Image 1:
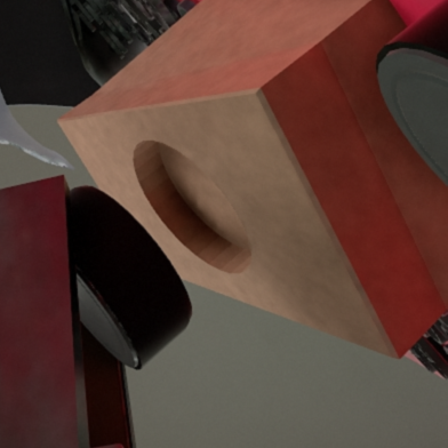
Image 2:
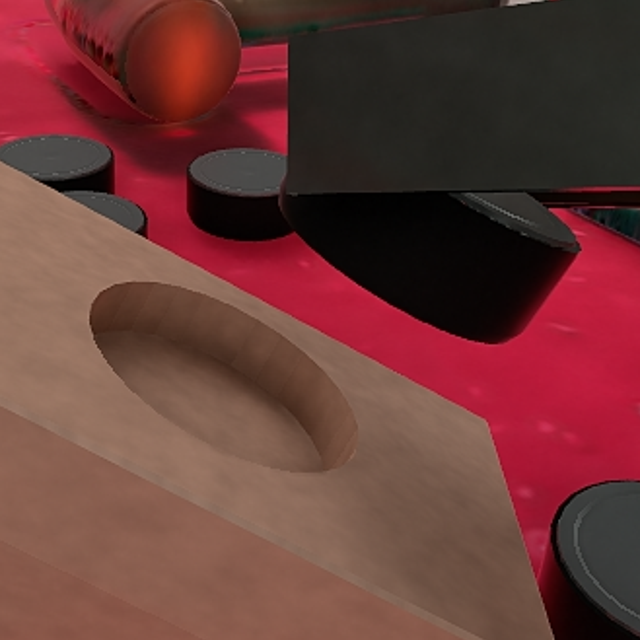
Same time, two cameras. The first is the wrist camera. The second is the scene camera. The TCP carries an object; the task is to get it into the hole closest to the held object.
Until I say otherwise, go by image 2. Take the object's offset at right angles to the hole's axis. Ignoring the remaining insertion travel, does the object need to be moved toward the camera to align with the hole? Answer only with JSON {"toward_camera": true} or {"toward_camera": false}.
{"toward_camera": true}

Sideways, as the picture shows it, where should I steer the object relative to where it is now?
Further left

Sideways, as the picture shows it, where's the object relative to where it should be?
Too far right
